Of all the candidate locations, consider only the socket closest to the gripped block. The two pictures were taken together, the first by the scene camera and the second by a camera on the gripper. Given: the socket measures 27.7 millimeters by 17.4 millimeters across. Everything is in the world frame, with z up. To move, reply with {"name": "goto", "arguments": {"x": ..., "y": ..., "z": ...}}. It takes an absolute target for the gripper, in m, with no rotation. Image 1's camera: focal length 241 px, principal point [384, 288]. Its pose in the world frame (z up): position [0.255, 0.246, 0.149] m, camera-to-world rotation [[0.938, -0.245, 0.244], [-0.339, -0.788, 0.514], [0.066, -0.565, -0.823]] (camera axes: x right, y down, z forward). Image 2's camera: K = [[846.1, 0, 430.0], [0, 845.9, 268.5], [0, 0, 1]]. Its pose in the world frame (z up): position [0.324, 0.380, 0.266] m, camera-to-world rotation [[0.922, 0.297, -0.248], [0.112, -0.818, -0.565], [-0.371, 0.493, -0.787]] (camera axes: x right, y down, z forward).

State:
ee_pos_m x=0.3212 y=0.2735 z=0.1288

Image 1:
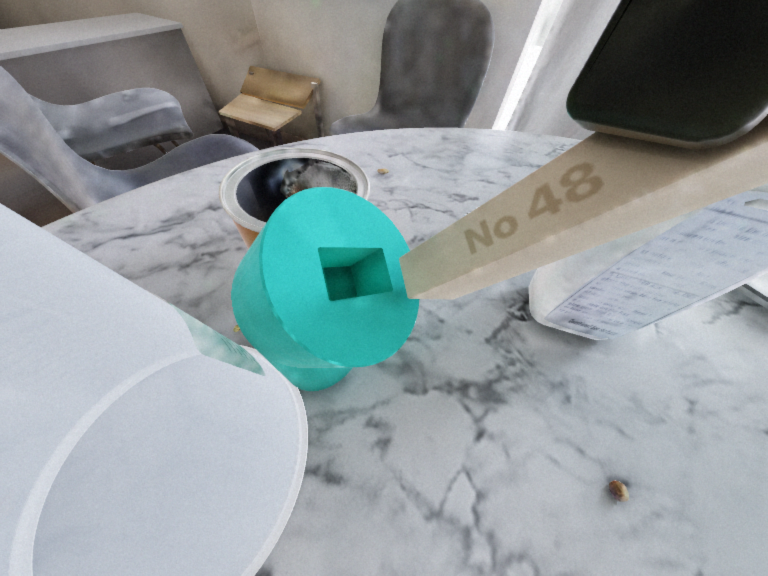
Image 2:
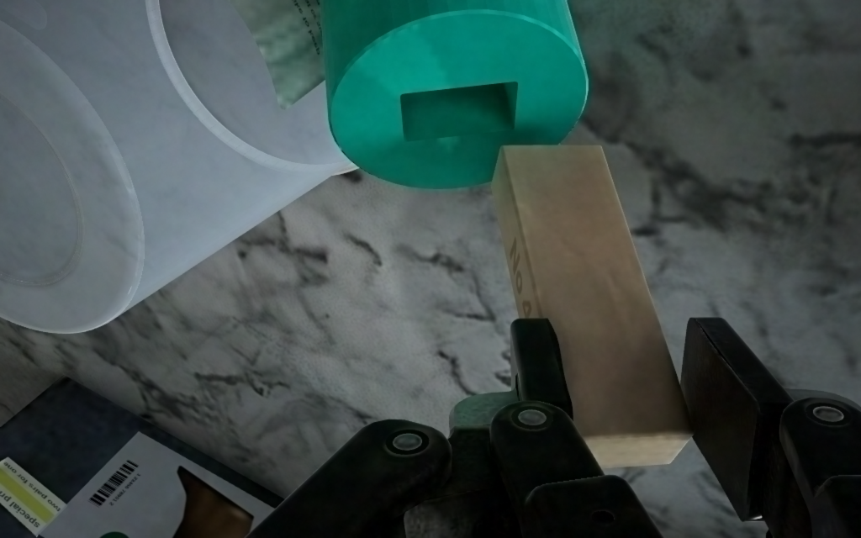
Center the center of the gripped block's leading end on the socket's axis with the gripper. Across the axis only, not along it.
{"name": "goto", "arguments": {"x": 0.3046, "y": 0.2774, "z": 0.1412}}
